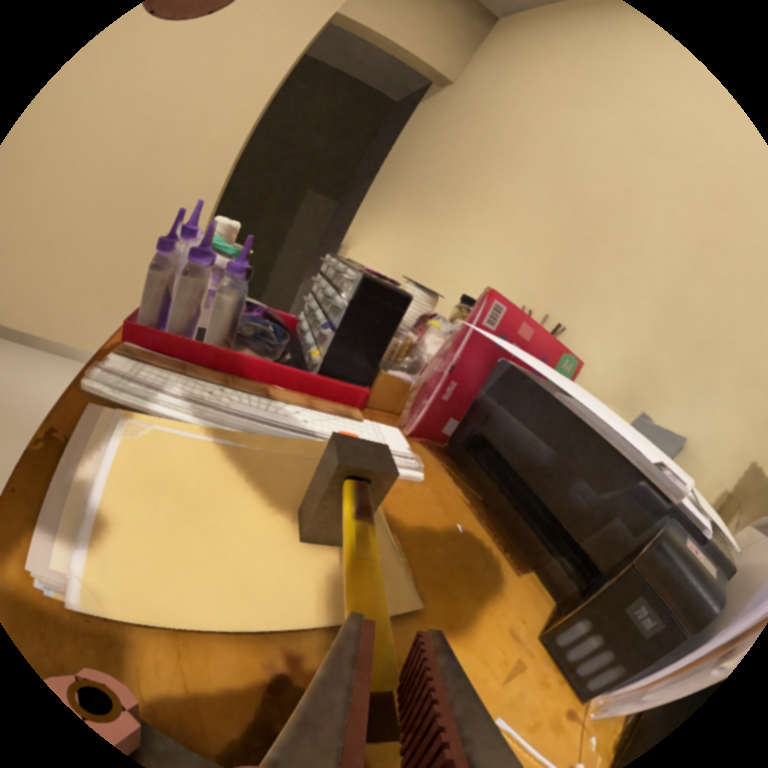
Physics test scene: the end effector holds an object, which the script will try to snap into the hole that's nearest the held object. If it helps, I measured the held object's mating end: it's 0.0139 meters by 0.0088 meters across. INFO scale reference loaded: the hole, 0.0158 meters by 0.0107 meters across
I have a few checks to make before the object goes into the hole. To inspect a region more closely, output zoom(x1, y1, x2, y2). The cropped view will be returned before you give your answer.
zoom(290, 460, 410, 580)
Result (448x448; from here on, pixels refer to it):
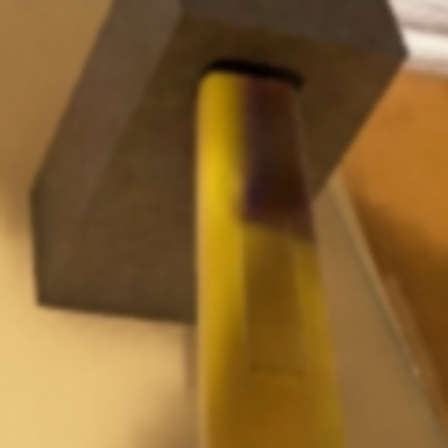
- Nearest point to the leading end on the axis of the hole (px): (252, 104)
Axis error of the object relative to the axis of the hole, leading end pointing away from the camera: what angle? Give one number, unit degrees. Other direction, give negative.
14
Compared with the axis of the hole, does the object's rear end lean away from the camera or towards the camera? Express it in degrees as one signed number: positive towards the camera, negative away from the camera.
14
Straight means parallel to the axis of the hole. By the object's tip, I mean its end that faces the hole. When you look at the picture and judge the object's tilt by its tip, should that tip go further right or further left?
The tip should go further left.
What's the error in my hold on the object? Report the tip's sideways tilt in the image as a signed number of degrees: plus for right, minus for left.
5°
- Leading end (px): (245, 94)
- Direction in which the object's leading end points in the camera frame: [-0.12, -0.25, 0.96]
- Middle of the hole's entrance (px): (248, 89)
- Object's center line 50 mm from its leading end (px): (263, 337)
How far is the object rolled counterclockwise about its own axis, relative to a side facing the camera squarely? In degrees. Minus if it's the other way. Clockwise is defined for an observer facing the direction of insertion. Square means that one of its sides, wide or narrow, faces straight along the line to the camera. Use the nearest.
-13
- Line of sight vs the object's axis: 33°
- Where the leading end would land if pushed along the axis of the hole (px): (242, 79)
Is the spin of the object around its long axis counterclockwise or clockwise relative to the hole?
Counterclockwise
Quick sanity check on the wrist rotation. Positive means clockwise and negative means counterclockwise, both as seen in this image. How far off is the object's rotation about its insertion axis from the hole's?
-11°
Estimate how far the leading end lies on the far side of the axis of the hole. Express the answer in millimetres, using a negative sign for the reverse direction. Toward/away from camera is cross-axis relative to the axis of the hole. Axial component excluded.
-2.3
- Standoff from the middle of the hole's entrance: 3.1 mm
